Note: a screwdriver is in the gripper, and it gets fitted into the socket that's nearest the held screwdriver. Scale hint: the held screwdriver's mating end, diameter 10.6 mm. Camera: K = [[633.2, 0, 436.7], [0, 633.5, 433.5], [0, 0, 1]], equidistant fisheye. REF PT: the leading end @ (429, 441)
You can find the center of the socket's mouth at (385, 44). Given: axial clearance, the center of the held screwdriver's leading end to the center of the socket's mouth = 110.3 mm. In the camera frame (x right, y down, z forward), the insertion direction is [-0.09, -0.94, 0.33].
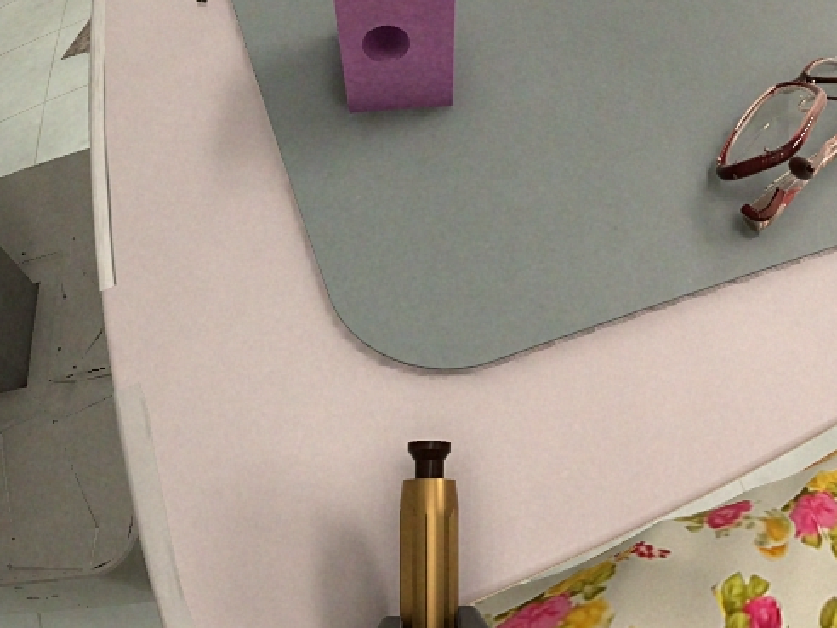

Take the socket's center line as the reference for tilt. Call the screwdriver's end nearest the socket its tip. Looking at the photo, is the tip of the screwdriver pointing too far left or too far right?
It's pointing too far right.
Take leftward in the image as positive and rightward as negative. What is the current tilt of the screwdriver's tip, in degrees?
-5.0°
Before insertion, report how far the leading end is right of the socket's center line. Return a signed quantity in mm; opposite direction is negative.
2.4
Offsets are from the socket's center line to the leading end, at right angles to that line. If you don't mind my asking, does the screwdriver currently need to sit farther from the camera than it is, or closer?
closer
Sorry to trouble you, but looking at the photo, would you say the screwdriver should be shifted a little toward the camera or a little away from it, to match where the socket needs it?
toward
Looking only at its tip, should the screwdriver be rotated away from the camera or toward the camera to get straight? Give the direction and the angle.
Away from the camera, 11.6°
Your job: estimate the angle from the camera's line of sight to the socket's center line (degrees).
35.1°
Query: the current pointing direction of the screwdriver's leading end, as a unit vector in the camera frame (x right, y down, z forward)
[0.00, -0.99, 0.14]
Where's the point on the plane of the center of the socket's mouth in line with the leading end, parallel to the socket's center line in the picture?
(396, 58)
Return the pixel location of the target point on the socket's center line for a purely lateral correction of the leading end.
(414, 432)
